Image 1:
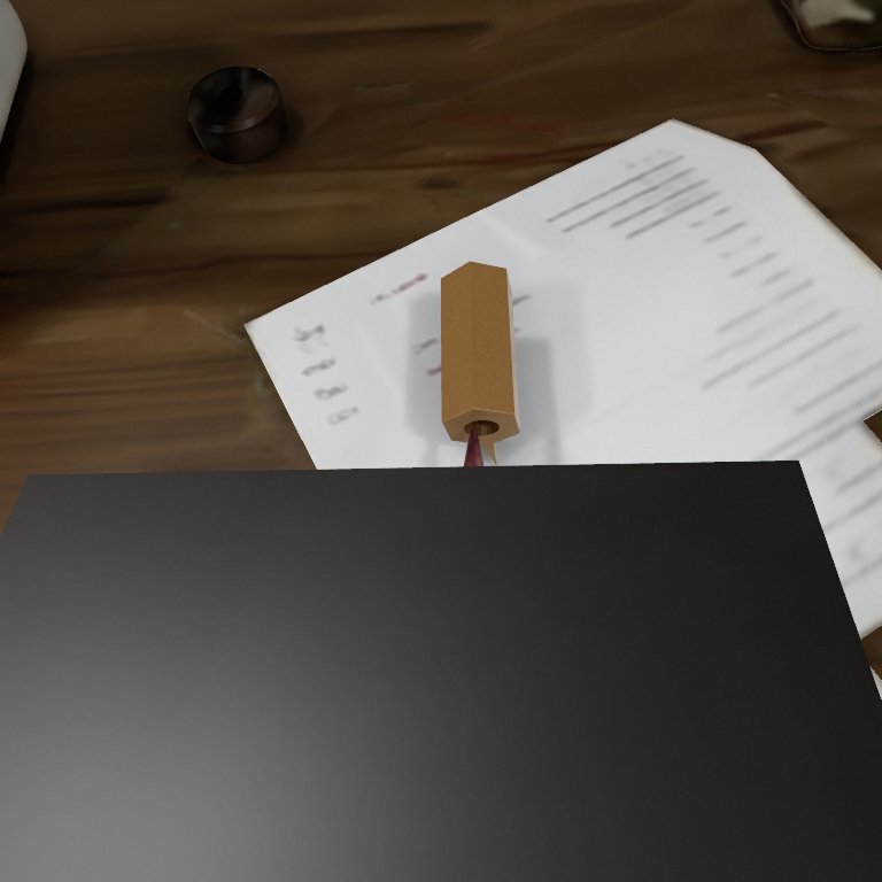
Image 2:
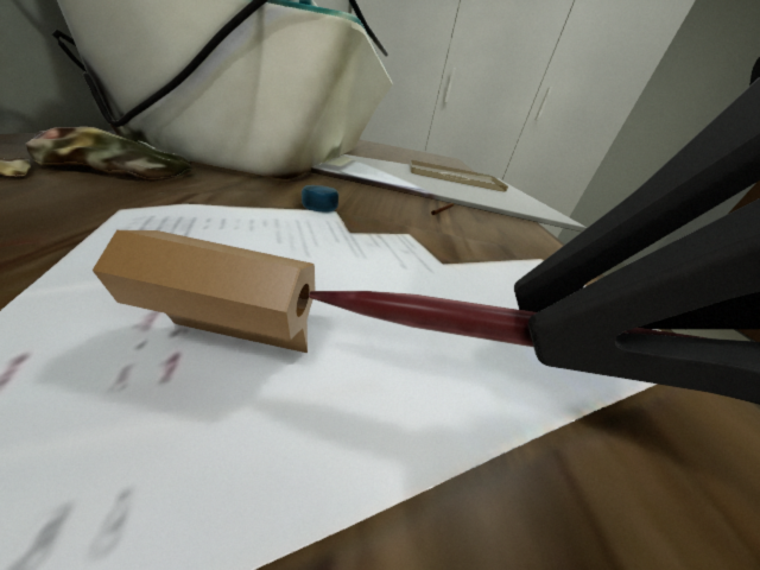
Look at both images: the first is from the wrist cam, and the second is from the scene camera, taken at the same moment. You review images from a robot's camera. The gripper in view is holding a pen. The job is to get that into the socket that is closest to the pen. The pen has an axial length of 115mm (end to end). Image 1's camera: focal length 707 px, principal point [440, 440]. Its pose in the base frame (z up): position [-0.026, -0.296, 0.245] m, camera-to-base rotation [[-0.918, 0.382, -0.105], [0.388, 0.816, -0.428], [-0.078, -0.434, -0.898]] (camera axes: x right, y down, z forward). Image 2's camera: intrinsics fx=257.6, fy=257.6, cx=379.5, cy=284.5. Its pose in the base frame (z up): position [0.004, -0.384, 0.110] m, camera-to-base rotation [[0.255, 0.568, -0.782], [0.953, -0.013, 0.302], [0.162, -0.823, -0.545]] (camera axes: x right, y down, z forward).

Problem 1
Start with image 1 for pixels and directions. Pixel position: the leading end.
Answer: [473, 429]

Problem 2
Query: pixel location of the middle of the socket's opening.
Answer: [481, 428]

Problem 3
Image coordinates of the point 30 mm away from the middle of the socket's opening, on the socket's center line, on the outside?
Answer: [484, 525]

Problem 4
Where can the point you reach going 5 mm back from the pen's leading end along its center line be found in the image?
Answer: [473, 444]

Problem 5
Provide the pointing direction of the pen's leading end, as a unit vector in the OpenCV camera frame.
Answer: [0.02, -0.86, 0.51]

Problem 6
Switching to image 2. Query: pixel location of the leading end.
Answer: [308, 294]

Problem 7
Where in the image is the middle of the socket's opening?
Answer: [303, 300]

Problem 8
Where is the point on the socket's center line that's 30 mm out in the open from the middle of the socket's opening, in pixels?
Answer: [400, 321]

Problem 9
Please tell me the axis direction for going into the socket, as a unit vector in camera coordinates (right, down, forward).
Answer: [-0.98, -0.21, 0.02]

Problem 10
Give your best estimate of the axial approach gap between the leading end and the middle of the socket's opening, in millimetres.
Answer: 2

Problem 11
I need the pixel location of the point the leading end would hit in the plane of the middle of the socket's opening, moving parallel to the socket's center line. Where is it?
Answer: [300, 292]

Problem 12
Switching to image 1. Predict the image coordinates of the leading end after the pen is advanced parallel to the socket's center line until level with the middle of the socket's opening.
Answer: [473, 421]

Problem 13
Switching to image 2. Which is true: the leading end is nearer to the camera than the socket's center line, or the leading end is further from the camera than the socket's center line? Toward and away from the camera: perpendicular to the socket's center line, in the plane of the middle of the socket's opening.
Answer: nearer

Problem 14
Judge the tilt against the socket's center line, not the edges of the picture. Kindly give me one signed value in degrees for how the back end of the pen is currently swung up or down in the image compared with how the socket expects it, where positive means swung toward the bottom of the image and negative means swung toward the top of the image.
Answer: -3°

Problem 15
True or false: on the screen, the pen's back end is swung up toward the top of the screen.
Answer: True

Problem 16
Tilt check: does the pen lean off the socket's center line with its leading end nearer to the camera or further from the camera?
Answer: further

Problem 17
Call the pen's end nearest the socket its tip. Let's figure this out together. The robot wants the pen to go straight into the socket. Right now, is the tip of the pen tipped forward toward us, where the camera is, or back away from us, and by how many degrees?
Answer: Back away from us, 4 degrees.

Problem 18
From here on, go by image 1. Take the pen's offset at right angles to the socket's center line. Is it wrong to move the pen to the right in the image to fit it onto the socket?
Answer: No

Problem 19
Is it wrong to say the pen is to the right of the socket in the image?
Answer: Yes
